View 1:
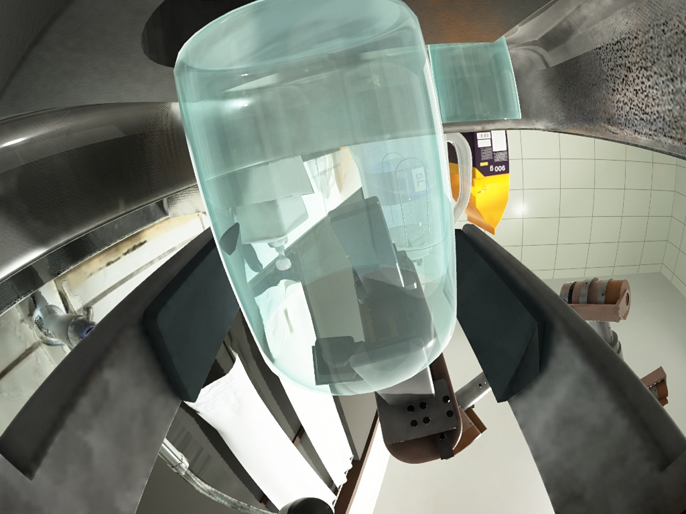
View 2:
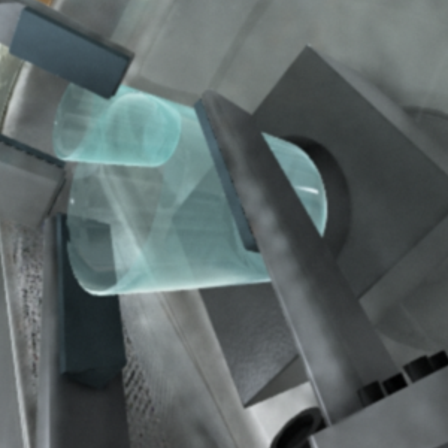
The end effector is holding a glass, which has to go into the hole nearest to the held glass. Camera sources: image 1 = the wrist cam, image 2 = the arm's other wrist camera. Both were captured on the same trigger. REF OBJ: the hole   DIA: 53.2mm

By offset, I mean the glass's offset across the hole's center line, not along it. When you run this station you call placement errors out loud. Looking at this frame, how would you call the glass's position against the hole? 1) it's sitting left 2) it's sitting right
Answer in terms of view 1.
2

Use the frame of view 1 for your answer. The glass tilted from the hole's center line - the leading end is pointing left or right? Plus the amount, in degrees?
left, 0.9 degrees

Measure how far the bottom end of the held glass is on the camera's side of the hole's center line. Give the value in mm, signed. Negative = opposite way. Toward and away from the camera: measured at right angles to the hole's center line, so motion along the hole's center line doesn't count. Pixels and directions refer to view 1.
-0.4

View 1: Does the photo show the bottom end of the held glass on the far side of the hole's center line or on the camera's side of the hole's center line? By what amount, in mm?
far side, 0.4 mm

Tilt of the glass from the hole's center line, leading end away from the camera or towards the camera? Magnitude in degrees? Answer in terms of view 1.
towards, 3.4 degrees

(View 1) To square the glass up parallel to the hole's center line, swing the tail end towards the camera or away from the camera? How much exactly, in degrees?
towards, 3.4 degrees

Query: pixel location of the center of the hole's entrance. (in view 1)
[270, 24]

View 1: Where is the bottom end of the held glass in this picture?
[293, 36]

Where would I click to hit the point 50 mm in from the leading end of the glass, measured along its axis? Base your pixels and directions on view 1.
[340, 247]

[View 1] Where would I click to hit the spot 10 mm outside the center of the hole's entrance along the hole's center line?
[277, 64]

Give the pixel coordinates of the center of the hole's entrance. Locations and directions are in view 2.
[289, 202]

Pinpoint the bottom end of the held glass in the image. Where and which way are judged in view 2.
[274, 206]

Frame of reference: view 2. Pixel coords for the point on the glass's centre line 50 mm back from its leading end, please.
[171, 191]

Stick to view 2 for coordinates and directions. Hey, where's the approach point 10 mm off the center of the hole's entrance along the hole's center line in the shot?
[273, 201]

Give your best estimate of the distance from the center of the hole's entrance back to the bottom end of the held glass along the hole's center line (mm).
3.9 mm

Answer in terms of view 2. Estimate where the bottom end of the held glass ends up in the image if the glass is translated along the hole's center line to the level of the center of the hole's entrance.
[281, 206]

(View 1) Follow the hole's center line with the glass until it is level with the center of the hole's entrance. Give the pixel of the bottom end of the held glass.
[290, 21]

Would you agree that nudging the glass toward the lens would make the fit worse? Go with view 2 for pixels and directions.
No
